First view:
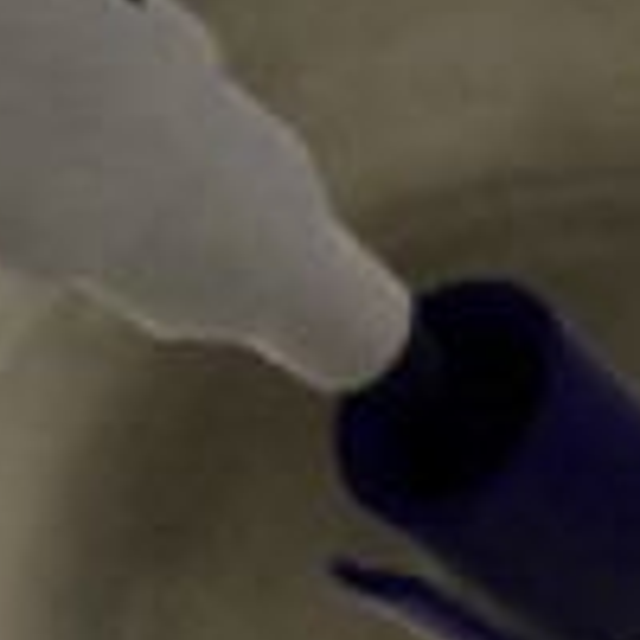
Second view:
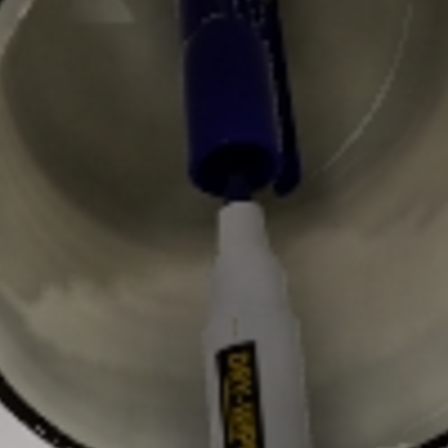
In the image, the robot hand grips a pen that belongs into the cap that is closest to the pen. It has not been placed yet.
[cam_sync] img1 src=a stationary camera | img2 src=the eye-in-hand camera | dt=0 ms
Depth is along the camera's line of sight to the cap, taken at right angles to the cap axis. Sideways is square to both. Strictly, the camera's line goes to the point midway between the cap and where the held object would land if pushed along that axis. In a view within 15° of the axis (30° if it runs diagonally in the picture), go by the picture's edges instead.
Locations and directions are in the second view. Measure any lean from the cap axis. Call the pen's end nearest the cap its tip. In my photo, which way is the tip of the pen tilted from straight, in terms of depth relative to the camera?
Toward the camera
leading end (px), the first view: [436, 390]
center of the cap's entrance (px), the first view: [444, 396]
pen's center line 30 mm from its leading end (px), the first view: [79, 126]
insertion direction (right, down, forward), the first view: [0.51, 0.50, 0.70]
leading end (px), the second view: [236, 173]
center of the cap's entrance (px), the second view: [235, 169]
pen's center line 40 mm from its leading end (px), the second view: [256, 396]
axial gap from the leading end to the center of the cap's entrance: 1 mm
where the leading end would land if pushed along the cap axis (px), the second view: [236, 169]
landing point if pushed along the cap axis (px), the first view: [444, 397]
